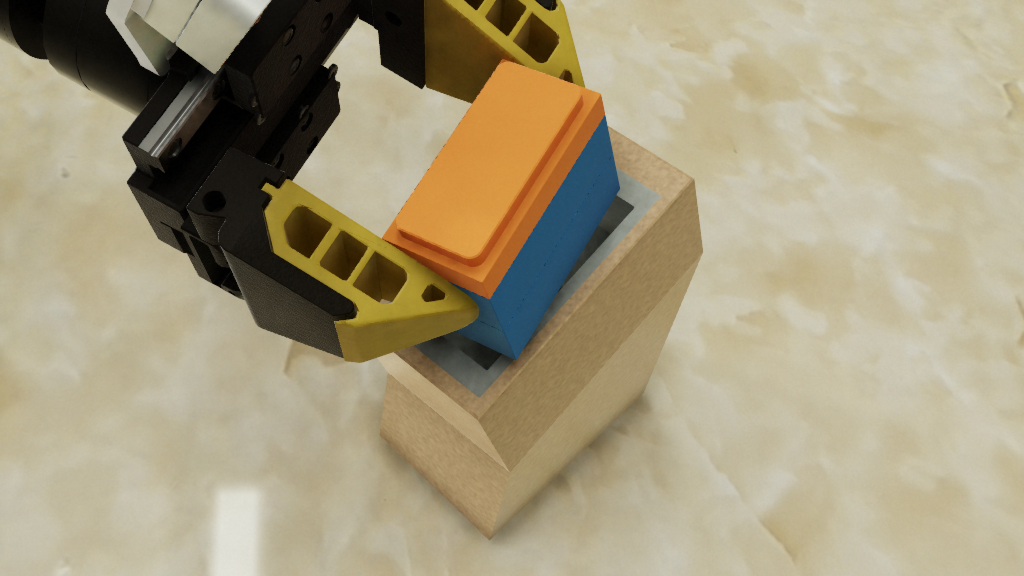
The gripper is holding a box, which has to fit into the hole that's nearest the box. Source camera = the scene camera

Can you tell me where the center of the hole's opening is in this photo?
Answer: (518, 256)
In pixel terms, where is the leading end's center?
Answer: (524, 252)
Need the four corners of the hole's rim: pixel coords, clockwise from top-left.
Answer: (547, 150), (635, 207), (487, 370), (402, 304)
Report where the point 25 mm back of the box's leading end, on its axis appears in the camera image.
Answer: (508, 209)
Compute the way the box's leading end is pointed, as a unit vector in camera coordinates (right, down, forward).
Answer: [0.19, 0.46, 0.87]
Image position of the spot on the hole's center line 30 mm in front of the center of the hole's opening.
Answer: (498, 205)
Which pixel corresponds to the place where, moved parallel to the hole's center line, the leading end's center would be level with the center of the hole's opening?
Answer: (527, 259)
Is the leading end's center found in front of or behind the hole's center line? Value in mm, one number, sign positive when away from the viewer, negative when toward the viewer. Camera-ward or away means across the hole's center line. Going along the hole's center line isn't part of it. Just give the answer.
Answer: -2.4
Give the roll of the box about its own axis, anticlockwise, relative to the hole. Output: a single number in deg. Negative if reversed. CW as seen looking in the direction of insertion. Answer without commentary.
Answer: 12
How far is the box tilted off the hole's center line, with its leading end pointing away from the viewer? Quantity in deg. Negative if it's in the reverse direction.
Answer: 0
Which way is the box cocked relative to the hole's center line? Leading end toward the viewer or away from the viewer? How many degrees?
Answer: 0 degrees
